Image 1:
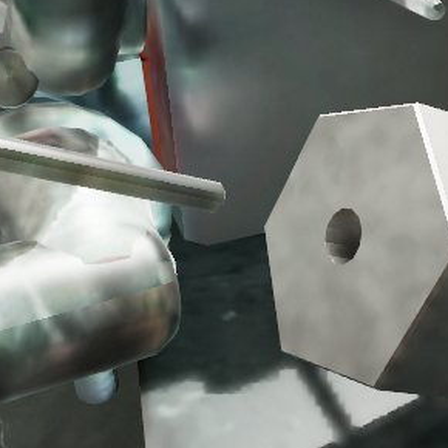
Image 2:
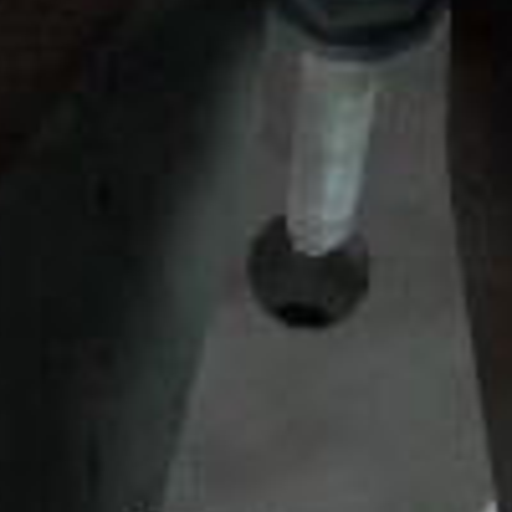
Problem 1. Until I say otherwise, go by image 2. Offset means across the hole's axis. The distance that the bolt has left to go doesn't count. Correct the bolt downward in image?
No
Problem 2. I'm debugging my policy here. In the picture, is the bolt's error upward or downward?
Downward
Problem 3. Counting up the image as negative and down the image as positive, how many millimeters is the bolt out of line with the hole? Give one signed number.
+1.7 mm
